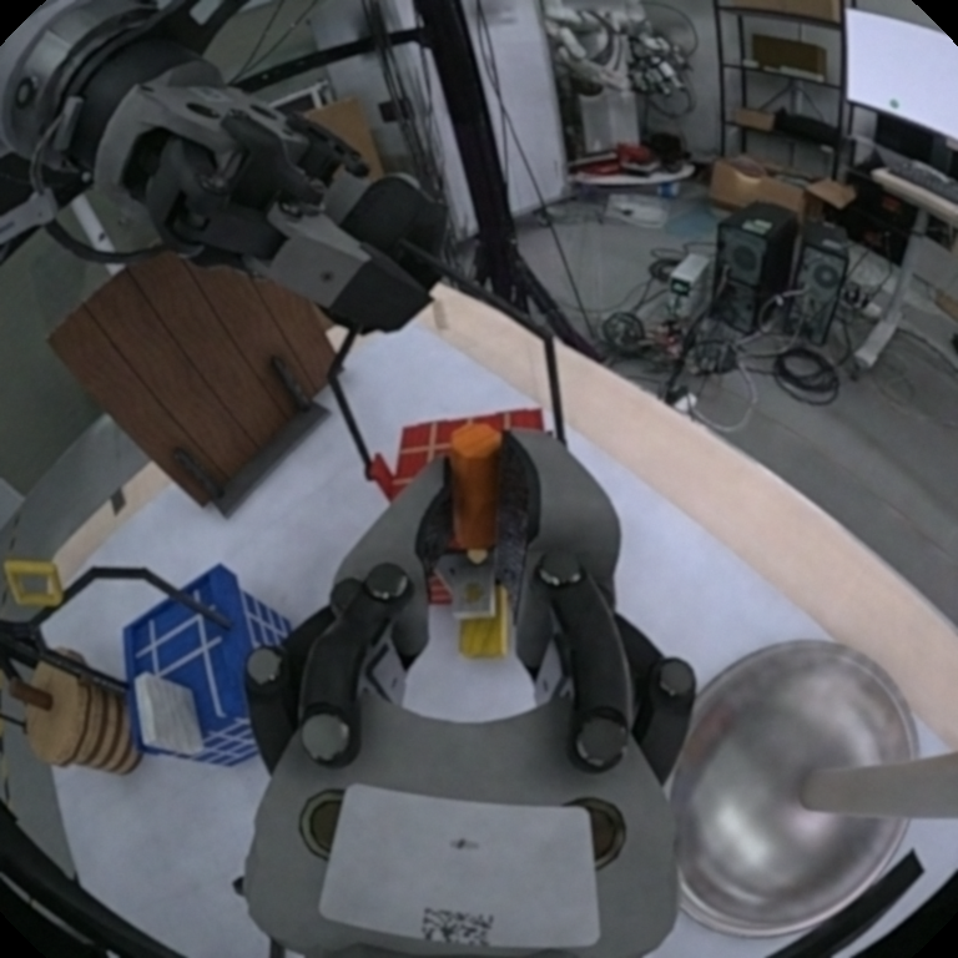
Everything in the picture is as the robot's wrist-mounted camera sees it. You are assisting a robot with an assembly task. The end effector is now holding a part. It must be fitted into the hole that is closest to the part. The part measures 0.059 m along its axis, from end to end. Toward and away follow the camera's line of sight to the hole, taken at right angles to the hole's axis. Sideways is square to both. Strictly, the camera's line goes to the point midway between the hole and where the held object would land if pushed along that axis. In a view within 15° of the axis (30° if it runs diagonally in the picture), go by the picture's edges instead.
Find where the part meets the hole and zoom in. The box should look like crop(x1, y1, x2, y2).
crop(420, 500, 550, 630)
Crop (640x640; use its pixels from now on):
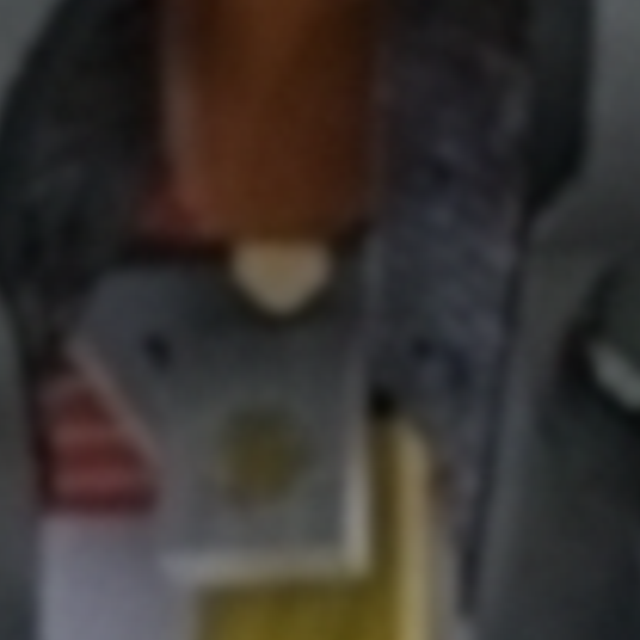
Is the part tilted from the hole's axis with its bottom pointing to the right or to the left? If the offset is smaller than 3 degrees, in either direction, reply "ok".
Left
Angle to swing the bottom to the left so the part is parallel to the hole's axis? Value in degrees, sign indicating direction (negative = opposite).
-13
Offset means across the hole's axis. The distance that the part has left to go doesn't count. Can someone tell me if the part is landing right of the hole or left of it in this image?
It's landing right of it.
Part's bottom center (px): [281, 290]
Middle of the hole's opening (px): [253, 450]
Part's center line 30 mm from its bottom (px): [277, 37]
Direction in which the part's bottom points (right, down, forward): [0.00, 0.66, 0.75]
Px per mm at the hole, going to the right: 12.2
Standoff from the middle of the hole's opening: 22.6 mm
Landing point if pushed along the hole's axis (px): [340, 410]
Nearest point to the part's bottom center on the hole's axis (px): [183, 335]
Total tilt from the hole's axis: 13 degrees
